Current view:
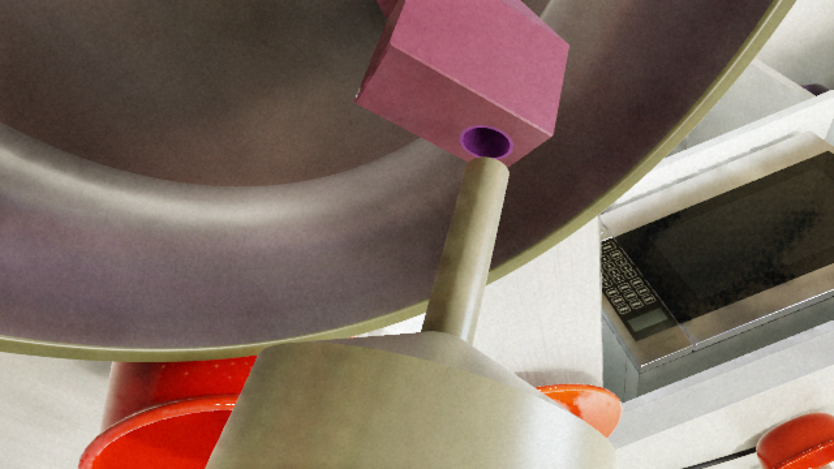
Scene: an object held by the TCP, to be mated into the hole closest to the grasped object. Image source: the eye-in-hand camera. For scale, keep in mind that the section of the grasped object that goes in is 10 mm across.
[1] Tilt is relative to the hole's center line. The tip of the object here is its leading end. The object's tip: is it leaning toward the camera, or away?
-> away
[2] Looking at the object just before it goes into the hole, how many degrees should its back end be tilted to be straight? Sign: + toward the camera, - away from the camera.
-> -7°
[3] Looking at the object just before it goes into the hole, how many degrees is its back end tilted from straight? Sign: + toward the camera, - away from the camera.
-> +7°
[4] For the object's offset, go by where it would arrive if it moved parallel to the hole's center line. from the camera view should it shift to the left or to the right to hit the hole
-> to the left
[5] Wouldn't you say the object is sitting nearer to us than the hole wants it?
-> Yes
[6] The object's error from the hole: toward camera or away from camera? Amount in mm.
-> Toward camera, 4 mm.
